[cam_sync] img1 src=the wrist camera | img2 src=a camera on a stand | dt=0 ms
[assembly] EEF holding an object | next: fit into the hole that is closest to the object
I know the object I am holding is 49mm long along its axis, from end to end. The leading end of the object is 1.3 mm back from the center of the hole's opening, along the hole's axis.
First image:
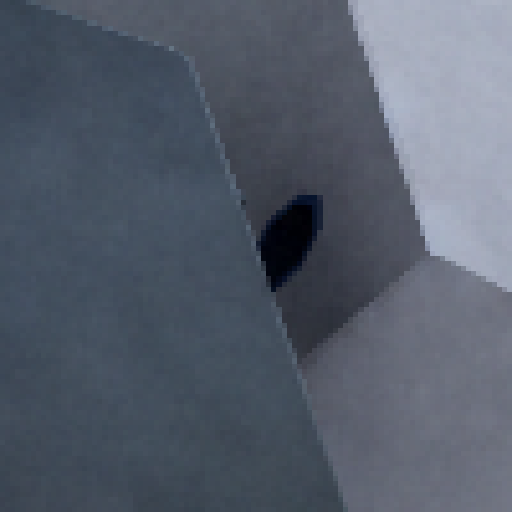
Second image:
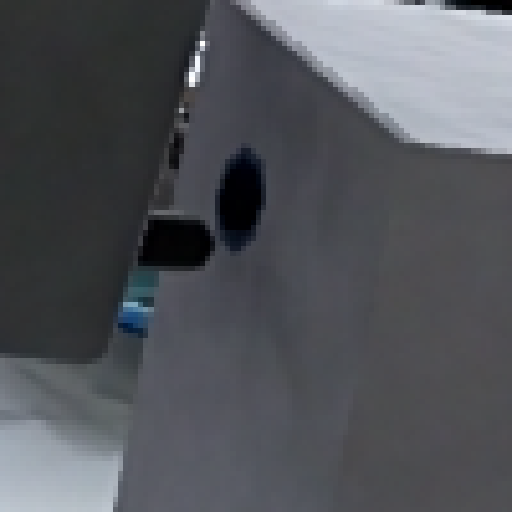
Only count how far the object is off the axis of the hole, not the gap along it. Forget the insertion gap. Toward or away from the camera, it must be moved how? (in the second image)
Away from the camera
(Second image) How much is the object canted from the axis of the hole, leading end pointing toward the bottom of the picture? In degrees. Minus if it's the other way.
-2
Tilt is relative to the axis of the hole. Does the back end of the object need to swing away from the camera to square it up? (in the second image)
Yes
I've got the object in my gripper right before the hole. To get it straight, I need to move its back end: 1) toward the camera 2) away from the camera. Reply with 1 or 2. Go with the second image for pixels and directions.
2
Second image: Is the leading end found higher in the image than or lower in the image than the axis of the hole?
lower
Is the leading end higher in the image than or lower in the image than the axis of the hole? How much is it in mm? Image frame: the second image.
lower, 2.4 mm
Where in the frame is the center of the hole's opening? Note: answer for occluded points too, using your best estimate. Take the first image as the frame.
(284, 244)
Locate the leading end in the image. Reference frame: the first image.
(246, 228)
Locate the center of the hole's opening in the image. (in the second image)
(240, 199)
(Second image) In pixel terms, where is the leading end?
(218, 245)
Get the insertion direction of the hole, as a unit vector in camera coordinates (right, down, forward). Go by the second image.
[0.96, 0.10, 0.27]
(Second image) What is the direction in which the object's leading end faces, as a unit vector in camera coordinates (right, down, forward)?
[0.92, 0.06, 0.39]
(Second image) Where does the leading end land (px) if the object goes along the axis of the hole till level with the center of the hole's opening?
(242, 247)
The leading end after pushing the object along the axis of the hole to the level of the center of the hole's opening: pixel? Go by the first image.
(261, 235)
